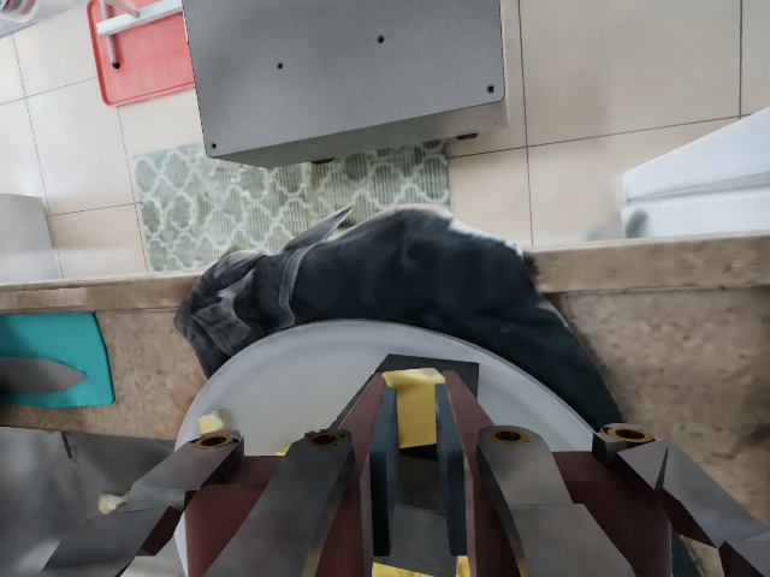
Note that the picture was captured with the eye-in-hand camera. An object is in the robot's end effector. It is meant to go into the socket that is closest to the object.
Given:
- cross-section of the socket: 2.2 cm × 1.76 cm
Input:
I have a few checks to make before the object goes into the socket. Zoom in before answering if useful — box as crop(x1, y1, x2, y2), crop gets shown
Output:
crop(320, 350, 540, 570)
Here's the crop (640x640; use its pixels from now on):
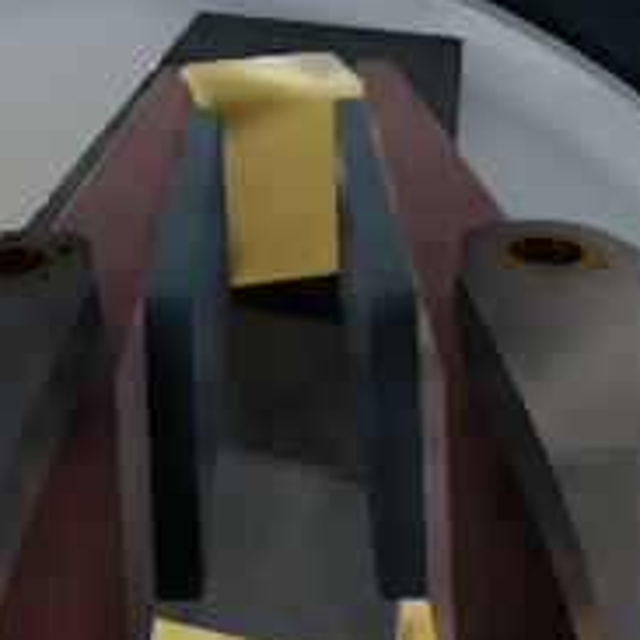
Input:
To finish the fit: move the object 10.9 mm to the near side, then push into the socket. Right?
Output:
No. That move goes the wrong way. Turn the object 27 deg clockwise, as seen from its rear end. Move the object 10.9 mm to the far side. Then guide it straight in.
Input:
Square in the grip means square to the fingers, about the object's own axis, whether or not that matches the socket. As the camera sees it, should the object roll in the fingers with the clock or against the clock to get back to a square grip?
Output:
with the clock
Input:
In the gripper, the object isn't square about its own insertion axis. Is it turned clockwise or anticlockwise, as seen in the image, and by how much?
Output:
anticlockwise, 16°
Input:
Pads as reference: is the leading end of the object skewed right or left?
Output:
left
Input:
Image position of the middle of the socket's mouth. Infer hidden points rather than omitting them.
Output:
(275, 270)
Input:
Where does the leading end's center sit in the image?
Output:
(274, 251)
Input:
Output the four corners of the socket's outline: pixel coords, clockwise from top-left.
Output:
(203, 220), (378, 246), (360, 327), (164, 295)
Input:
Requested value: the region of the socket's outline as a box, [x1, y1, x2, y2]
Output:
[164, 220, 378, 327]
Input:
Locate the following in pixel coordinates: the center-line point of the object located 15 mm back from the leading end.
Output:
(273, 117)
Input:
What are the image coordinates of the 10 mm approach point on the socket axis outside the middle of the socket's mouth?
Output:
(278, 190)
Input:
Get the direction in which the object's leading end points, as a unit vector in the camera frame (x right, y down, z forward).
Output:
[0.02, 0.99, 0.14]
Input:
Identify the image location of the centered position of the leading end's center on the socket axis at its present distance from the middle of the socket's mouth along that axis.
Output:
(277, 202)
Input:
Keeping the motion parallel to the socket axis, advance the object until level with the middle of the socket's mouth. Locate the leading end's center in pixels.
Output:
(272, 324)
